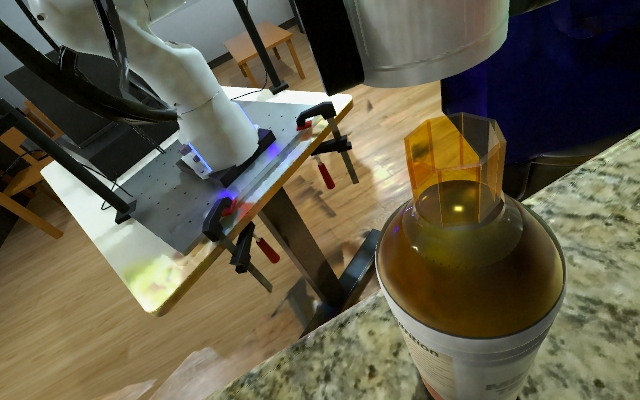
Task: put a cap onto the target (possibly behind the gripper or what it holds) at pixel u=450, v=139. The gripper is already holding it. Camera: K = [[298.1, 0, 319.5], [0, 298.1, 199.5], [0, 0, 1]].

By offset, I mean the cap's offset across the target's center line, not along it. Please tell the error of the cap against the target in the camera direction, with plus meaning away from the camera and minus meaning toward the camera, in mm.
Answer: -2.8 mm
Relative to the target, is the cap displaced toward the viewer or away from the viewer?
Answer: Toward the viewer
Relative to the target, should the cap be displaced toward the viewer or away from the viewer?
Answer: Away from the viewer
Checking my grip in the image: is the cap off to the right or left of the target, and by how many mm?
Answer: Left, 4.7 mm
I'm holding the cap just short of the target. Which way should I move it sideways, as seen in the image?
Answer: Right.
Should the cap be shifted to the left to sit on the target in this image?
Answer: No
